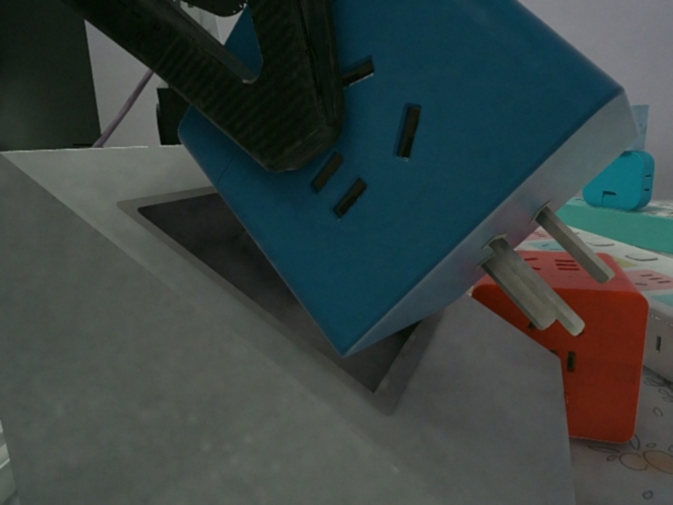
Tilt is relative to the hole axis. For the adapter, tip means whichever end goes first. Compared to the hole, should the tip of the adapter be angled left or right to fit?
Right.
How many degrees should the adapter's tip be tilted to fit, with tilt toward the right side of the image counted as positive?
9°
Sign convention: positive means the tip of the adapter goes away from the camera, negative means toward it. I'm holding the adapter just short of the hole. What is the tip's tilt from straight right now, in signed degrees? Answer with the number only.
6
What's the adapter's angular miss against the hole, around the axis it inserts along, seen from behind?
13 degrees clockwise
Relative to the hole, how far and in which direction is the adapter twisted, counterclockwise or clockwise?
It's twisted 13° clockwise.
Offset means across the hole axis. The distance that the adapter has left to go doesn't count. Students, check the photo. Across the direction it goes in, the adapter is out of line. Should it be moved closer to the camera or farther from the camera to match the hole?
Farther
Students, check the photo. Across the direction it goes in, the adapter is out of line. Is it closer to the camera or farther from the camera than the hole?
Closer
